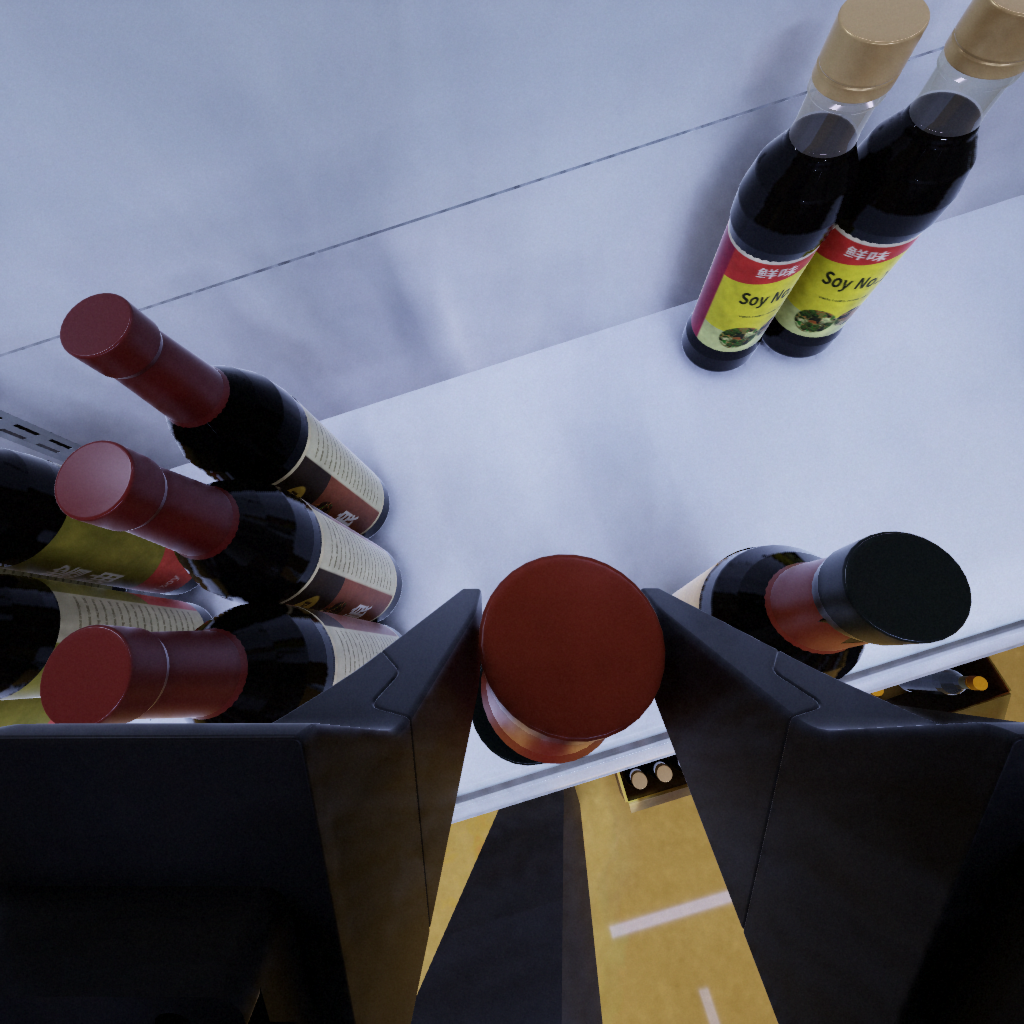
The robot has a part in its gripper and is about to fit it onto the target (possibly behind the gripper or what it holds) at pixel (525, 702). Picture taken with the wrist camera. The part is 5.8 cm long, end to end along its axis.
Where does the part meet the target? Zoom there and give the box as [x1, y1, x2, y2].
[380, 540, 640, 800]
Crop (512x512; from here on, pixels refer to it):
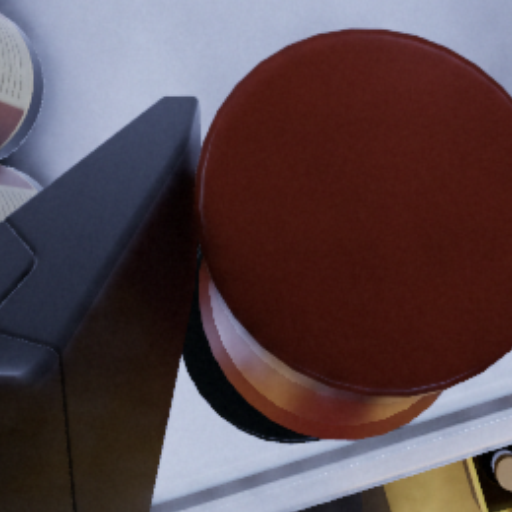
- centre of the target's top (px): (285, 320)
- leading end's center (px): (335, 287)
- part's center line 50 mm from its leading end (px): (369, 203)
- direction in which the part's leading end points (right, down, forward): [0.00, 0.47, 0.88]
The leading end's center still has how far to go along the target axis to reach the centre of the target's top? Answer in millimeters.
Can't tell exactly from nearly end-on: probably 1 to 17 mm. A look from the side would settle it.
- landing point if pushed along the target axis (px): (336, 284)
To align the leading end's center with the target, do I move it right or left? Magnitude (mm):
left, 8 mm
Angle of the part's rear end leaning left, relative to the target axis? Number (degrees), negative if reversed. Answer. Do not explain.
-6
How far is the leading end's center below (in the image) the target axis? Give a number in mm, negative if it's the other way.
-5
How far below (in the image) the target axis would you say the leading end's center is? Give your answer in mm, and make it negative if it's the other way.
-5
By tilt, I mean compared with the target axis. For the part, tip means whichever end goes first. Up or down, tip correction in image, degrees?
Up 12°
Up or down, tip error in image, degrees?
Down 12°
